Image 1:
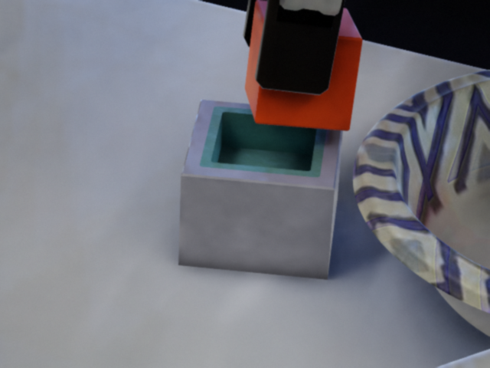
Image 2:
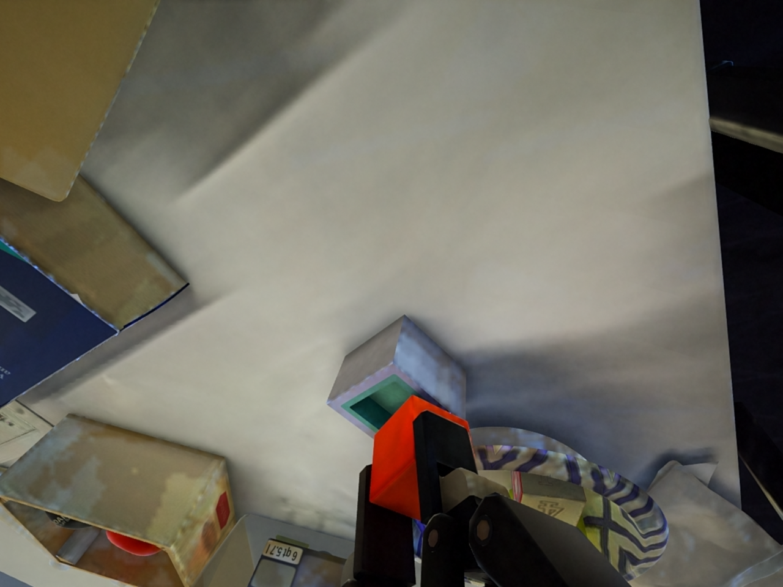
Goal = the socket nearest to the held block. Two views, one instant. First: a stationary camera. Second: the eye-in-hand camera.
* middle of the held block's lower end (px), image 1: [295, 110]
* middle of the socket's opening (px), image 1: [265, 140]
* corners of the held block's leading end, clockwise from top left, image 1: [244, 89], [334, 97], [349, 132], [254, 124]
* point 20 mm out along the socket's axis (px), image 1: [268, 83]
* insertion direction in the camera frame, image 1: [-0.04, 0.85, 0.53]
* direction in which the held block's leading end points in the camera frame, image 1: [-0.13, 0.92, 0.38]
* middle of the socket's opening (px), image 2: [394, 413]
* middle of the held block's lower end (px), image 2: [420, 428]
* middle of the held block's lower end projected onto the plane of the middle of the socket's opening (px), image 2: [421, 416]
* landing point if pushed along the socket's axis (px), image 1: [294, 127]
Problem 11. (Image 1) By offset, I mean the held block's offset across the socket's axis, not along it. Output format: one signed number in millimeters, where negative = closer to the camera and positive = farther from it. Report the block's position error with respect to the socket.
8.9
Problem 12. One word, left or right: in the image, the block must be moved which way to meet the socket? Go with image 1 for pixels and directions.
left
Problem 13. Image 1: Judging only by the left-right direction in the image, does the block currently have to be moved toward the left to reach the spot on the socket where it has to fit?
Yes
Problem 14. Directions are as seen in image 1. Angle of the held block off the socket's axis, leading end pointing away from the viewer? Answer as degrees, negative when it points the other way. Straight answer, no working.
-10
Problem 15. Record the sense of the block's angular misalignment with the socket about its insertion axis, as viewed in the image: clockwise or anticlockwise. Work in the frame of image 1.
anticlockwise
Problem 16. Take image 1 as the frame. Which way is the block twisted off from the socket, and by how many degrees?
Counterclockwise, 12°
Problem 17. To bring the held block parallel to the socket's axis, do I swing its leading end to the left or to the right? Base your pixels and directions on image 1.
right
